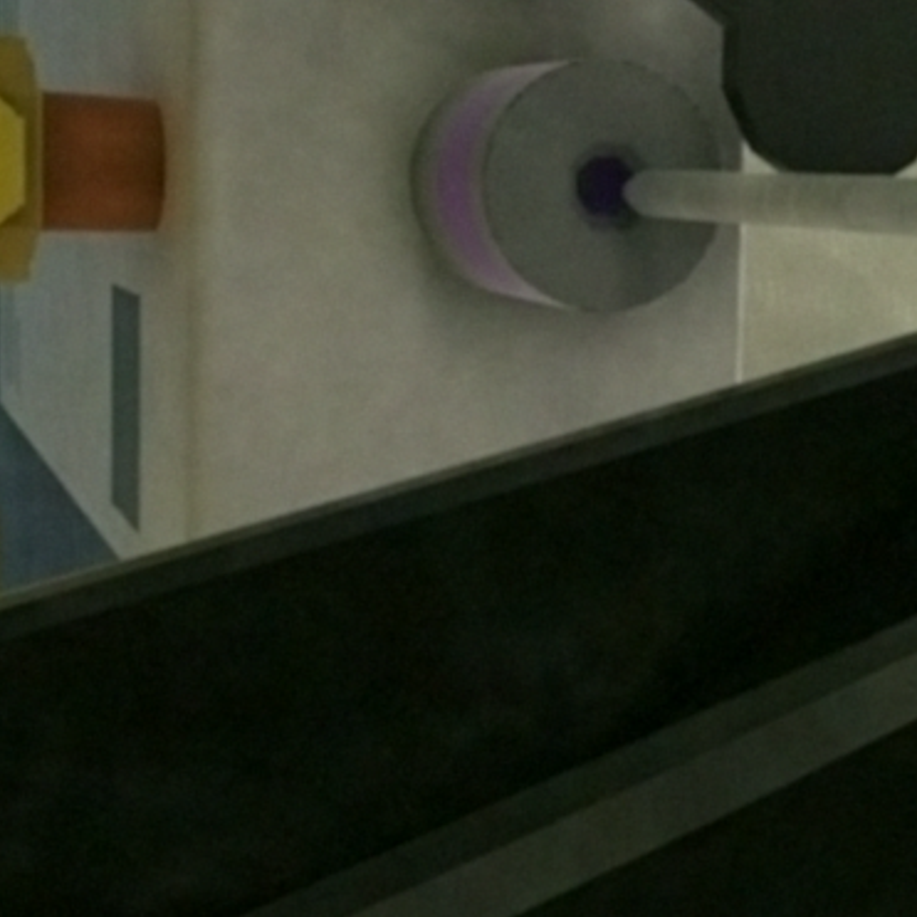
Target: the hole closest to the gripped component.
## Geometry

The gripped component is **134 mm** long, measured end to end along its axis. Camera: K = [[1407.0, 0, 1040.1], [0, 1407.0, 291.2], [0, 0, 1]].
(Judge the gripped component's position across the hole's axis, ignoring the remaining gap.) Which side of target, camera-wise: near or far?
Far.
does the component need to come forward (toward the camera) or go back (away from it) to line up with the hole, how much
forward, 2.2 mm
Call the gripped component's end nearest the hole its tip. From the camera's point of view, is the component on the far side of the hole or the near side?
The far side
